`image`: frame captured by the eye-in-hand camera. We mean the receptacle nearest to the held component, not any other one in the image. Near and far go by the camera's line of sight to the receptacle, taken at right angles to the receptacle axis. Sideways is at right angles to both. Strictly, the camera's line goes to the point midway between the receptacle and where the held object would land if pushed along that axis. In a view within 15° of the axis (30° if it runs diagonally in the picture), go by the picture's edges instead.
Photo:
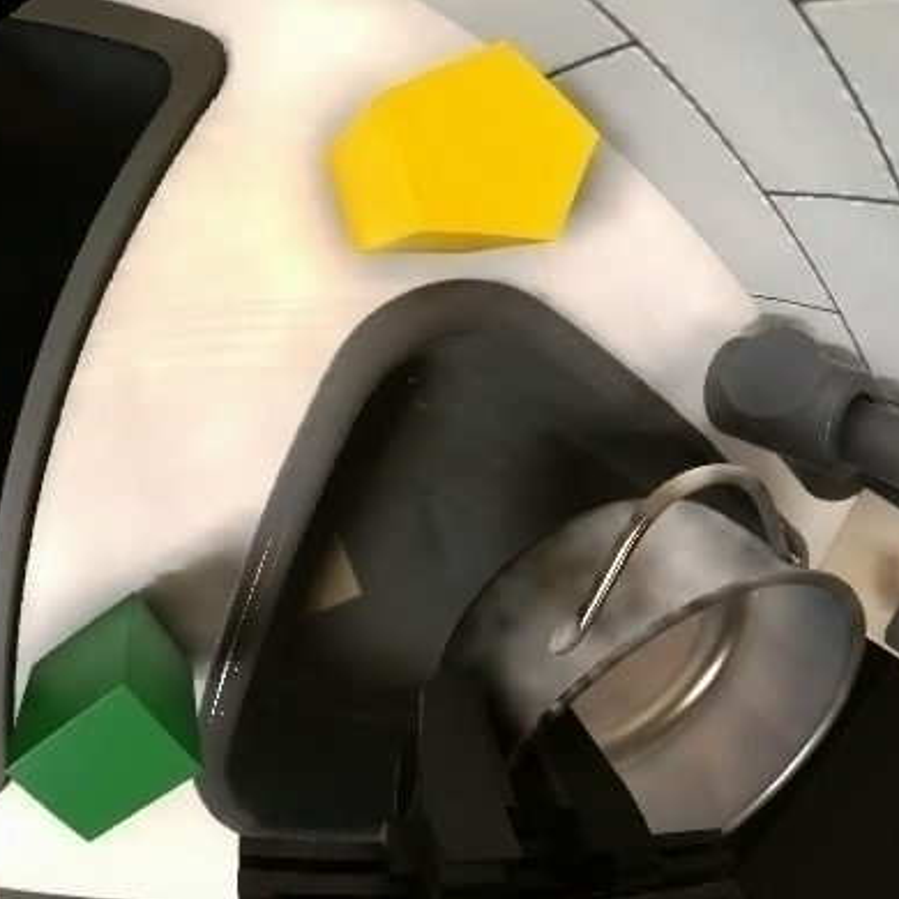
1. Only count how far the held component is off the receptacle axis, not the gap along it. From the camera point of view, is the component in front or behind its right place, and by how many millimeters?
In front, 19.3 mm
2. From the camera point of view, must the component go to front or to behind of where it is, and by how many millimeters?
To behind, 19.3 mm
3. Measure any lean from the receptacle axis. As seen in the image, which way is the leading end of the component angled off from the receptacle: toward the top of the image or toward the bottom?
top
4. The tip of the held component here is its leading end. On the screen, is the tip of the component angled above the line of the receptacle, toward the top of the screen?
Yes
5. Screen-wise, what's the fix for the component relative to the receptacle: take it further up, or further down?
Take it further down on the screen.
